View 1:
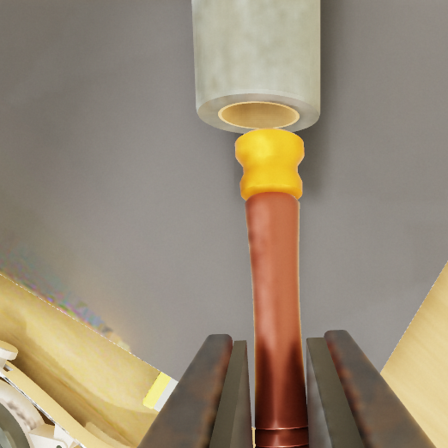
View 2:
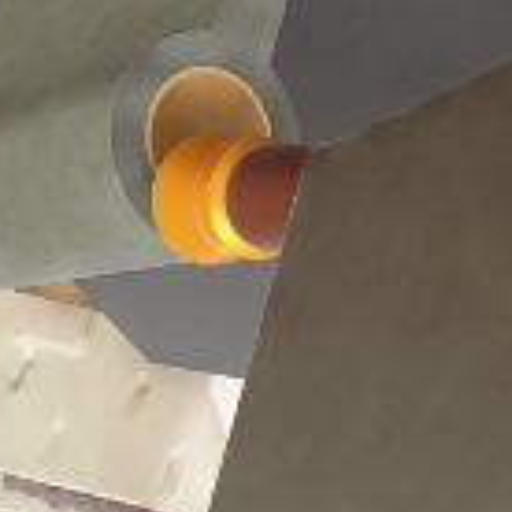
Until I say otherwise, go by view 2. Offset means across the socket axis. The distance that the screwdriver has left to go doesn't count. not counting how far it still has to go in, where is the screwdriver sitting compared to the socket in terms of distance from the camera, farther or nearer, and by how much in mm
nearer, 6.5 mm
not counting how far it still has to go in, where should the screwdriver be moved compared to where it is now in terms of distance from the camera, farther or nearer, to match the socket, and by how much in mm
farther, 6.5 mm
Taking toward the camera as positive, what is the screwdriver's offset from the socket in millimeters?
6.5 mm
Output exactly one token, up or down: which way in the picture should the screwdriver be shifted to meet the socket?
up
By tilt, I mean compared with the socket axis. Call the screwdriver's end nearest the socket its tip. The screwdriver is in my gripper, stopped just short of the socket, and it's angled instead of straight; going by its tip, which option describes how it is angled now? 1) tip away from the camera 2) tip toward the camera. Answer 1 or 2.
1
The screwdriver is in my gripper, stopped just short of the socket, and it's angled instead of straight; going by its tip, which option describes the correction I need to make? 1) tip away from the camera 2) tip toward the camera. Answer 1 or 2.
2
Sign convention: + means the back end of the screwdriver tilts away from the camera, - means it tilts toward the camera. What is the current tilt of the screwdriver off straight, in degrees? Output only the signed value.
-6
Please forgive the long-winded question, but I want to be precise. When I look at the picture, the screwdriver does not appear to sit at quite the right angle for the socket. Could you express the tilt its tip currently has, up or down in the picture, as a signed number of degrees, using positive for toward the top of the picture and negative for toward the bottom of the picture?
+5°
